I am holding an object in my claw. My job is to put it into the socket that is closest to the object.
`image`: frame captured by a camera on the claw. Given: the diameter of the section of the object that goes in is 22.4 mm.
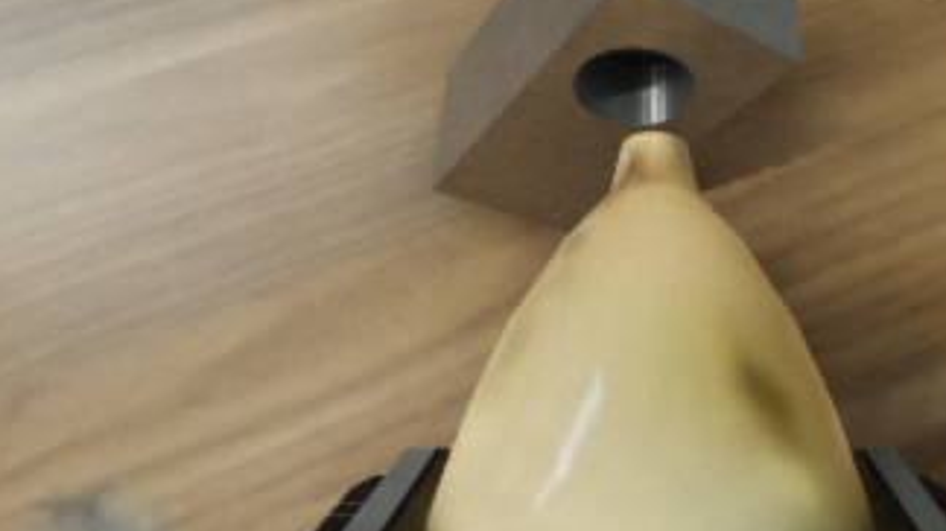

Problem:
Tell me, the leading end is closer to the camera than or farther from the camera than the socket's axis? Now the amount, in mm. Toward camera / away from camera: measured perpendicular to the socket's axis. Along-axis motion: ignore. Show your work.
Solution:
Leading end at (654, 142), socket at (634, 89)
Gap along the axis ≈ 12.2 mm
Pushed straight in, it lands at (655, 89)
Its miss has a component of 0.4 px closer to the camera
Scale that way ≈ 3.29 px/mm
Offset = 0.4 / 3.29 = 0.1 mm
So: Closer, 0.1 mm
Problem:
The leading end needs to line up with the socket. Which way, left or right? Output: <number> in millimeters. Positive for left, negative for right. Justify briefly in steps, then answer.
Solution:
Leading end at (654, 142), socket at (634, 89)
Gap along the axis ≈ 12.2 mm
Pushed straight in, it lands at (655, 89)
Its miss has a component of 20.4 px right
Scale that way ≈ 5.26 px/mm
Offset = 20.4 / 5.26 = 3.9 mm
So: 3.9
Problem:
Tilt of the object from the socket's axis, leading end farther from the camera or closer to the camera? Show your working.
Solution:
Leading end at (654, 142)
50 mm back along its center line: (652, 415)
If it were straight, that would be at (652, 406)
The difference has a component of 11.7 px farther from the camera
At about 1.77 px/mm, that's 11.7 / 1.77 = 6.6 mm
Its rear end leans asin(6.6 / 50) = 8° that way, so its leading end points closer to the camera
So: Closer
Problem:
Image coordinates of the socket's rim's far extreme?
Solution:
(634, 125)
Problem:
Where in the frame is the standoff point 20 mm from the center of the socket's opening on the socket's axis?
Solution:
(633, 178)
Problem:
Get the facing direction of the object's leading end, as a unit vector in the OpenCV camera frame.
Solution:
[0.00, -0.95, 0.31]
